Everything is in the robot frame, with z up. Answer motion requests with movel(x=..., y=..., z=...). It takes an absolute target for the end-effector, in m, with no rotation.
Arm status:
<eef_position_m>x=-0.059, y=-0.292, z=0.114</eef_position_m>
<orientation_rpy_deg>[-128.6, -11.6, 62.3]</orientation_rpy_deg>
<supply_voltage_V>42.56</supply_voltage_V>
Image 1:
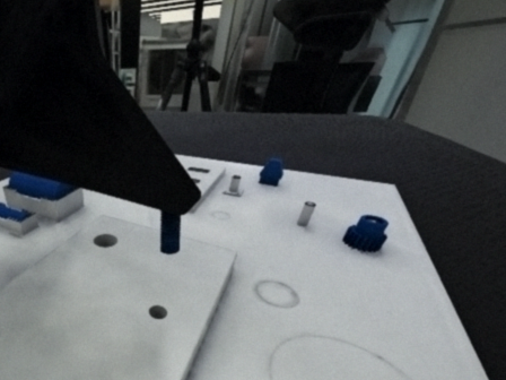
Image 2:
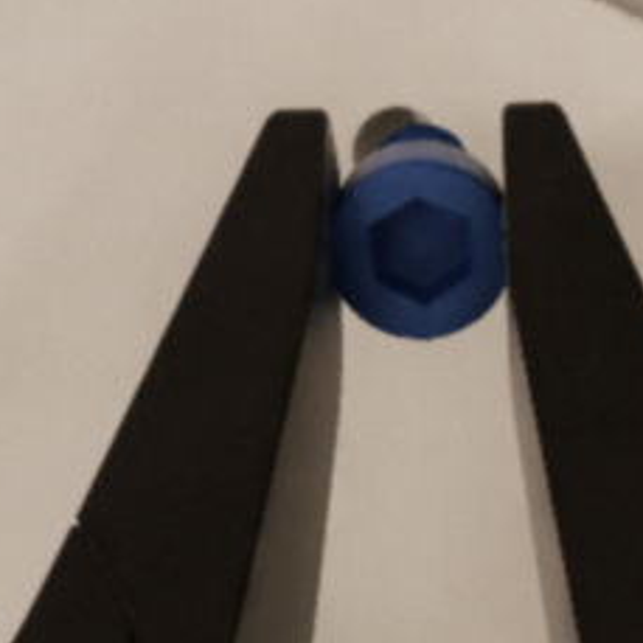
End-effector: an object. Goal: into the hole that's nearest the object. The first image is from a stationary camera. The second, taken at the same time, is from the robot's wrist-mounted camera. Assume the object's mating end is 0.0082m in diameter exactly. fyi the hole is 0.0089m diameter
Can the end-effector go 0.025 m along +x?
movel(x=-0.034, y=-0.292, z=0.114)
